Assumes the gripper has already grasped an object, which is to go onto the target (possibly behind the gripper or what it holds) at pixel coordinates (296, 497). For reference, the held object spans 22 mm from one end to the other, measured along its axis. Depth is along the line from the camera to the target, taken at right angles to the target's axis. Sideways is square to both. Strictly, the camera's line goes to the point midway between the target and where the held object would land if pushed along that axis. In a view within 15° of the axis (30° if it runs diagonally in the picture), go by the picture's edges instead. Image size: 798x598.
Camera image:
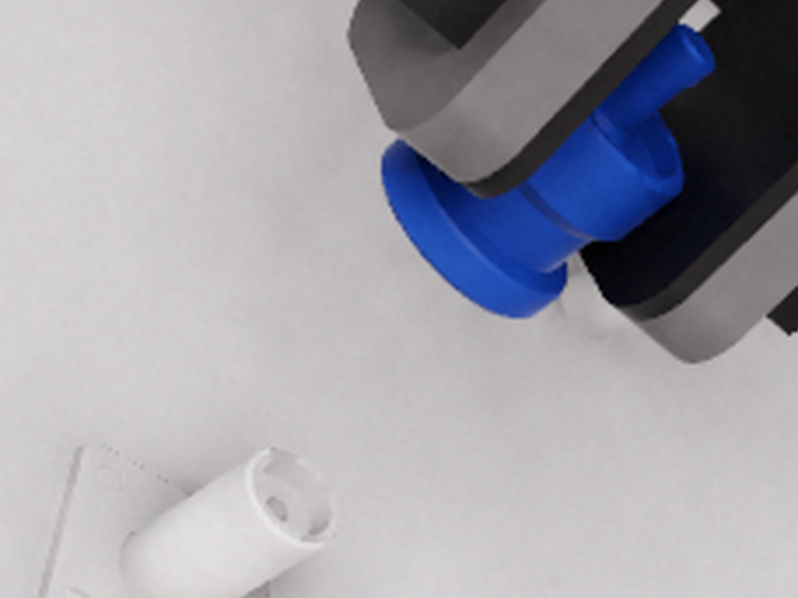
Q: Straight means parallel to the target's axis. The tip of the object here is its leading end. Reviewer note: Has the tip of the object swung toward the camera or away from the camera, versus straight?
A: The tip has swung 9.0° toward the camera.

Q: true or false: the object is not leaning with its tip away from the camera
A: true

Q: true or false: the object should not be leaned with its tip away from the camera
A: false

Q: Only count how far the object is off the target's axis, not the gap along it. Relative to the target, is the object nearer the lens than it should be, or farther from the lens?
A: Nearer

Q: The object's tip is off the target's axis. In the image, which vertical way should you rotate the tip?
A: Up

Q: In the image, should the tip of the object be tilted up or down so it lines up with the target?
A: up

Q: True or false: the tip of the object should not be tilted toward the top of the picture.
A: False

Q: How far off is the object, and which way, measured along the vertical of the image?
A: 9 mm toward the top

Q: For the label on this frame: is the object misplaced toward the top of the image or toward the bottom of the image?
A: Top
